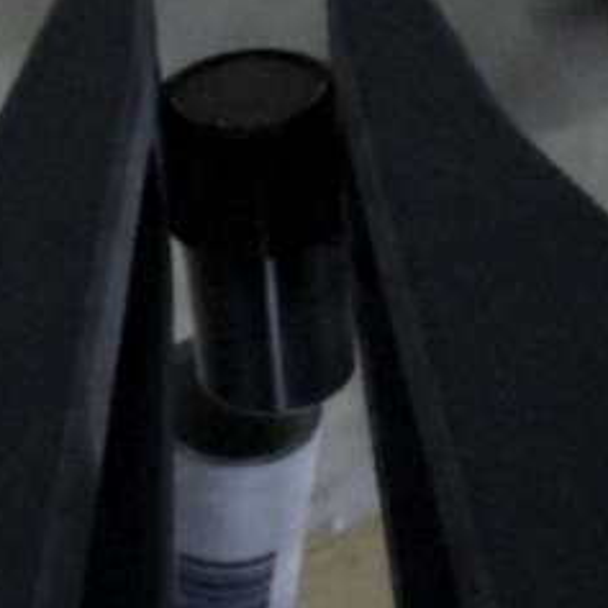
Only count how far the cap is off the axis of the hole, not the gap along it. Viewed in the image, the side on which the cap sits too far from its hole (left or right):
Right
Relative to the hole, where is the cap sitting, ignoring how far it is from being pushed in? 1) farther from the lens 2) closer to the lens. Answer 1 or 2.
2
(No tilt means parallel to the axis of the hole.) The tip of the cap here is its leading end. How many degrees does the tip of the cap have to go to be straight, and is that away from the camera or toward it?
11°, away from the camera
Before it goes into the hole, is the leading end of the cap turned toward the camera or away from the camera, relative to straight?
toward
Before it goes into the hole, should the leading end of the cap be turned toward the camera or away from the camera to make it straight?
away
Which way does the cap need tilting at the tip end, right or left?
Left
